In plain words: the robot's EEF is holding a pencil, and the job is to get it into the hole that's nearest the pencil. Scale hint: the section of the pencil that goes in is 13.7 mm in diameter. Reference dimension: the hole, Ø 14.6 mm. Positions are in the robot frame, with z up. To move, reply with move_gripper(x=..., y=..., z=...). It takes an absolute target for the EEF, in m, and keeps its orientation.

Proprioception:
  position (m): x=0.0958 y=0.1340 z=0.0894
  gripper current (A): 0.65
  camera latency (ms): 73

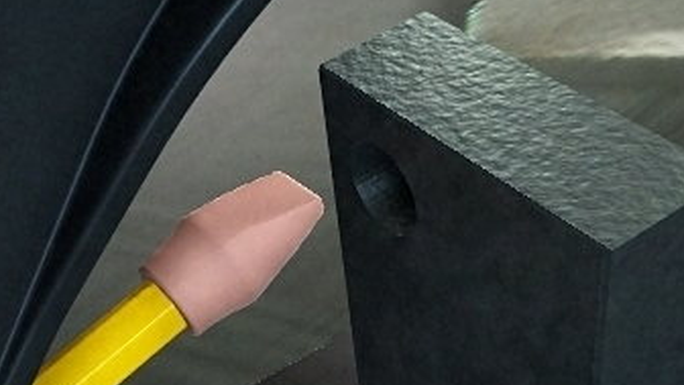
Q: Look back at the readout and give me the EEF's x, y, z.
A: x=0.0958 y=0.1340 z=0.0894
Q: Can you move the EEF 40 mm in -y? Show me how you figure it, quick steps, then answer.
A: Now at x=0.0958 y=0.1340 z=0.0894
Move by x=0.0000 y=-0.0400 z=0.0000
x: 0.0958 + 0.0000 = 0.0958
y: 0.1340 - 0.0400 = 0.0940
z: 0.0894 + 0.0000 = 0.0894
Answer: move_gripper(x=0.0958, y=0.0940, z=0.0894)
